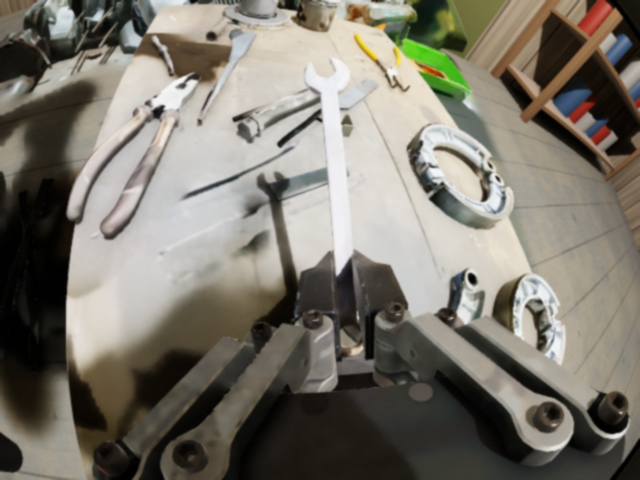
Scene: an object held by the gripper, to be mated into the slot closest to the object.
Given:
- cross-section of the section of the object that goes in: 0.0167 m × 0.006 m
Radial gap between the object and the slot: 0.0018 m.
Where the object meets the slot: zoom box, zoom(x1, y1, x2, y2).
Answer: zoom(290, 250, 450, 410)
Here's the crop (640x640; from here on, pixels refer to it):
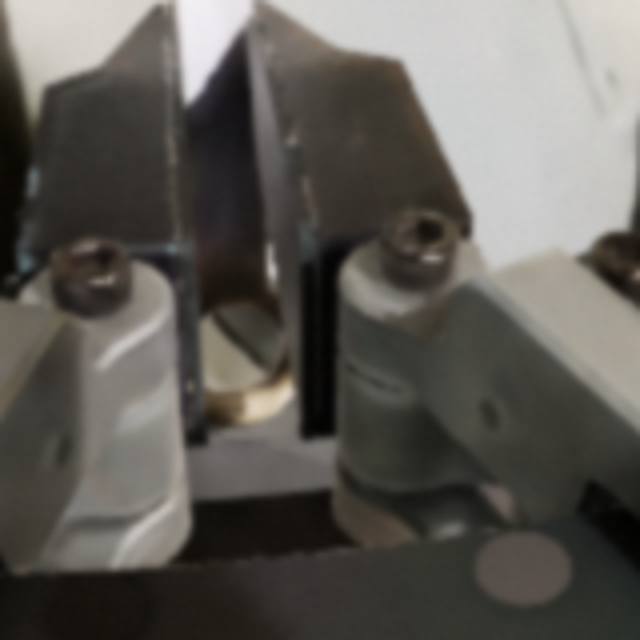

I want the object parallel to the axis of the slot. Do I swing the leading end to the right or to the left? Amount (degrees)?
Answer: Right, 1°

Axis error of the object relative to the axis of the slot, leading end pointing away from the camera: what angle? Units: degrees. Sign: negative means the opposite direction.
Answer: 1

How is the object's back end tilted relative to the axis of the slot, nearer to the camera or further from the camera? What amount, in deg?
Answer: Nearer, 1°

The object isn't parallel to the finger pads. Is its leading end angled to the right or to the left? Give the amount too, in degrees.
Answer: 0°

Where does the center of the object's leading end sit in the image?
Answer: [235, 419]

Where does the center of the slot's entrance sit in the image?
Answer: [234, 427]

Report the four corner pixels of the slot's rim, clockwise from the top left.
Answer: [144, 421], [319, 405], [330, 431], [142, 448]

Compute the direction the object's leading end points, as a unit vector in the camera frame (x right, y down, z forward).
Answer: [0.06, 1.00, -0.07]

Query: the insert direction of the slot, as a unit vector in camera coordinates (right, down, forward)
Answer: [0.08, 0.99, -0.08]

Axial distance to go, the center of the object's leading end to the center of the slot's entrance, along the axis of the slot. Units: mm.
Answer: 0.3 mm

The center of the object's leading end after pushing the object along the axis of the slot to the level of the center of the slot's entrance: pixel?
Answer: [235, 421]
